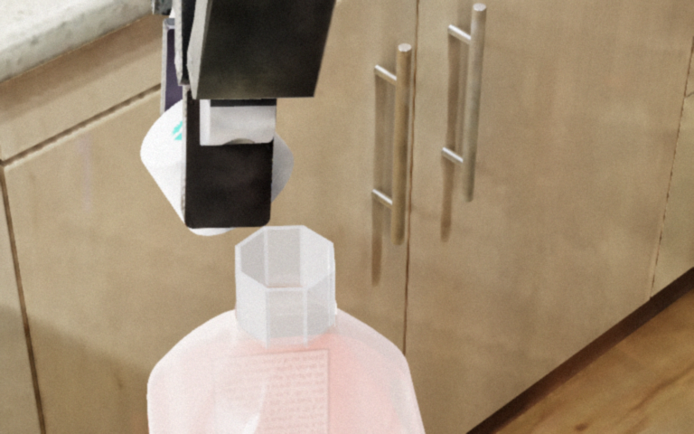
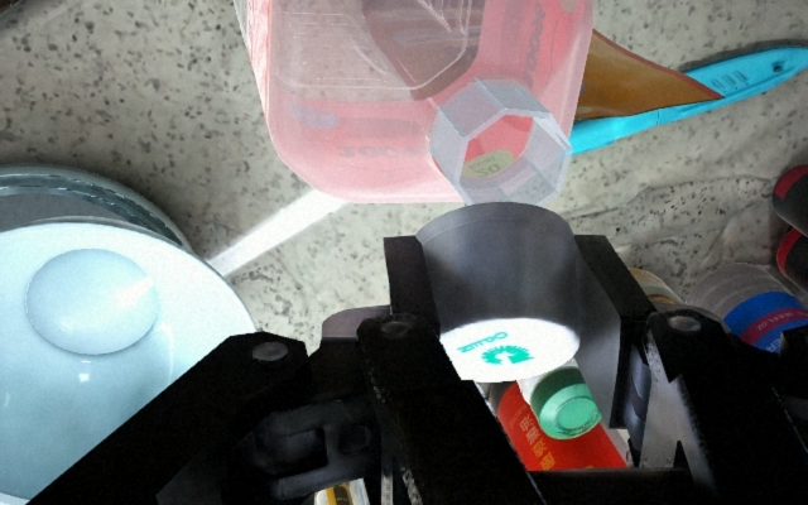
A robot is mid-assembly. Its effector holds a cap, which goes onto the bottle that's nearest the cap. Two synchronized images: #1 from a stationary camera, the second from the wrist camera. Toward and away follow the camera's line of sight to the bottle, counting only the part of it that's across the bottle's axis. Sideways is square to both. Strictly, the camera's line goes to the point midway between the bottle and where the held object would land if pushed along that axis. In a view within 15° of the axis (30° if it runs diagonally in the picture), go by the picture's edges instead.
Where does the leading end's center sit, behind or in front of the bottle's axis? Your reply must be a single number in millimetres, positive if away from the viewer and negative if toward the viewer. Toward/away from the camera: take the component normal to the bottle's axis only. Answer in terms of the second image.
2
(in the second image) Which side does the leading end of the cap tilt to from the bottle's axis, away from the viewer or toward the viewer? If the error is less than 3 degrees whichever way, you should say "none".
Toward
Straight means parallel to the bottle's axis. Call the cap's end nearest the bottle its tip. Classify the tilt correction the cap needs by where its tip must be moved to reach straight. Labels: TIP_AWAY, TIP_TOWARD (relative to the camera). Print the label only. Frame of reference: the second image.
TIP_AWAY
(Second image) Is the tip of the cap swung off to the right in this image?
Yes.
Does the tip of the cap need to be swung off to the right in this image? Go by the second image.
No.
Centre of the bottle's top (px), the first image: (284, 257)
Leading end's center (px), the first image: (239, 189)
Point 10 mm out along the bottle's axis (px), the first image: (284, 227)
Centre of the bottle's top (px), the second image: (512, 166)
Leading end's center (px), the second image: (490, 246)
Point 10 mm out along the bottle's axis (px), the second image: (529, 186)
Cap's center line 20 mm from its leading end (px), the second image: (500, 337)
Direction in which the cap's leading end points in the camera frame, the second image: [-0.04, -0.86, 0.51]
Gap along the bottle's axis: 16 mm
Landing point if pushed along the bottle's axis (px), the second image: (466, 210)
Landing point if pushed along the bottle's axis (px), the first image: (241, 238)
